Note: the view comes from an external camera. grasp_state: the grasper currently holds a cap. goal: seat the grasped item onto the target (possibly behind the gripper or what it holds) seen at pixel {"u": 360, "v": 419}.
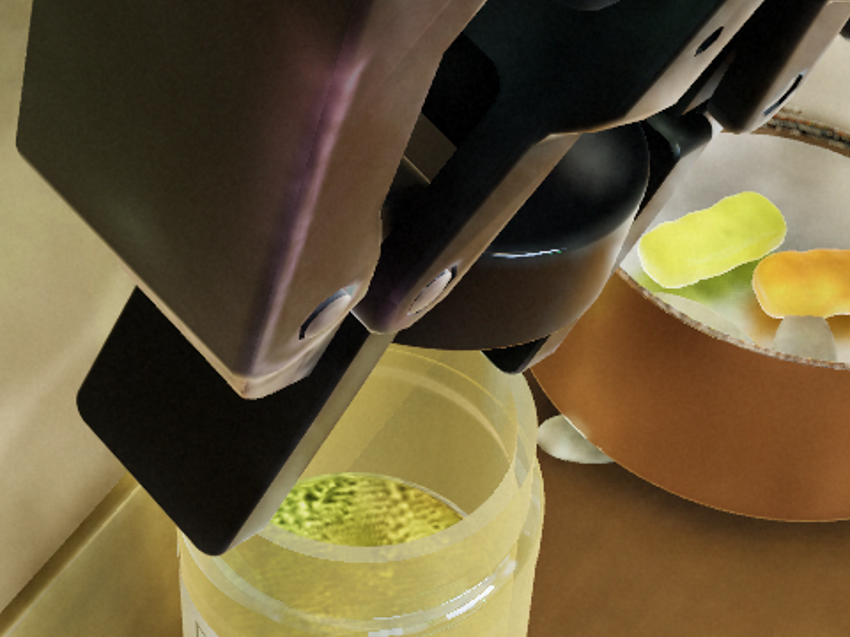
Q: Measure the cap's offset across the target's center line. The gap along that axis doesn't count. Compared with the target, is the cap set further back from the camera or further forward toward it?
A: Further forward
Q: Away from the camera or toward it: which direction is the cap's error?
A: Toward the camera.
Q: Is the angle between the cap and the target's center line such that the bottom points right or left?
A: Left
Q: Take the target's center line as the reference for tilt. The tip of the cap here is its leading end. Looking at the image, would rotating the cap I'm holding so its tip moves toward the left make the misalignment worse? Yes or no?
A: Yes
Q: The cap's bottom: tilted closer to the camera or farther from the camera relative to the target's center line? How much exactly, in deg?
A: 8° closer
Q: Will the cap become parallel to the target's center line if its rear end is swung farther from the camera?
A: No
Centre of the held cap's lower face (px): (392, 196)
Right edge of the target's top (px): (539, 426)
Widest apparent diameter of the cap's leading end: 455 px
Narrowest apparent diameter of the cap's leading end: 266 px
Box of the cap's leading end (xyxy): [173, 60, 610, 352]
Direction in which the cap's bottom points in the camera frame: [-0.20, 0.74, 0.65]
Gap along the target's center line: 0.0363 m
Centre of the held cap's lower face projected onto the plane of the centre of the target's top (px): (382, 429)
